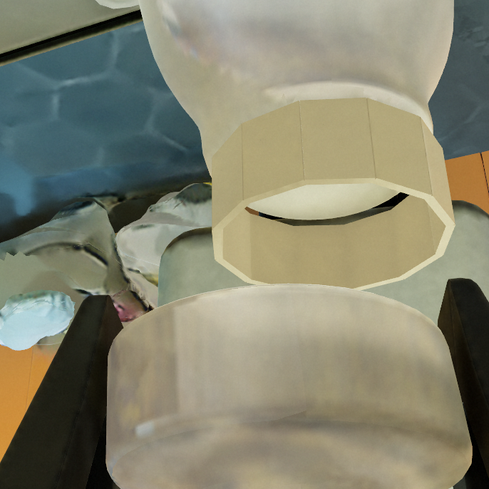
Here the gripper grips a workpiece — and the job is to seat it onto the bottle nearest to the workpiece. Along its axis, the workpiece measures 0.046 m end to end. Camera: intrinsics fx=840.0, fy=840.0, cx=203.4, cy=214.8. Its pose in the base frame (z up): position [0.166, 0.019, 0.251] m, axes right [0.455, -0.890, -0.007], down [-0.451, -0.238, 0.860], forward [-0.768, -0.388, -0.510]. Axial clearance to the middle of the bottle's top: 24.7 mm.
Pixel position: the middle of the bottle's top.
(330,242)

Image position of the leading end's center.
(275,352)

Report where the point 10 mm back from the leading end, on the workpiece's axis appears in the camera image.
(276,427)

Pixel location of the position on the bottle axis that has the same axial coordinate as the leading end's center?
(342,390)

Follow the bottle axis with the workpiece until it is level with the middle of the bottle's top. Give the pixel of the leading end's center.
(269,194)

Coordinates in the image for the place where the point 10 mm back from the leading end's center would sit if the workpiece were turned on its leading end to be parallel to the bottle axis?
(278,427)

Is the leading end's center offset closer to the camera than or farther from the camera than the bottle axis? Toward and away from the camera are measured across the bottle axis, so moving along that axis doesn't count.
Closer

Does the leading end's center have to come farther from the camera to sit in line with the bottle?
Yes

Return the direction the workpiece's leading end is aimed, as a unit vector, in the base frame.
[-0.01, -0.02, -1.00]

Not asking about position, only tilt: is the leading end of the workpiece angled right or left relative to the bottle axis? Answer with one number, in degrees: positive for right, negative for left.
1

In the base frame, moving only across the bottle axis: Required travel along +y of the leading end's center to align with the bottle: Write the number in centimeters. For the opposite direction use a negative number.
-1.64

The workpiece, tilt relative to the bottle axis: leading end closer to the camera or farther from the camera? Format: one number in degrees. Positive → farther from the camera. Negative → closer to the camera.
1

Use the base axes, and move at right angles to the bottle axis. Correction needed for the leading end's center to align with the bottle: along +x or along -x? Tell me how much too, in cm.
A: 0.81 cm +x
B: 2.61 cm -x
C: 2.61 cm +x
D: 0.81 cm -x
D

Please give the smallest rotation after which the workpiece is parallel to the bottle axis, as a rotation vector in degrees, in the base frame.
[1, -1, 0]
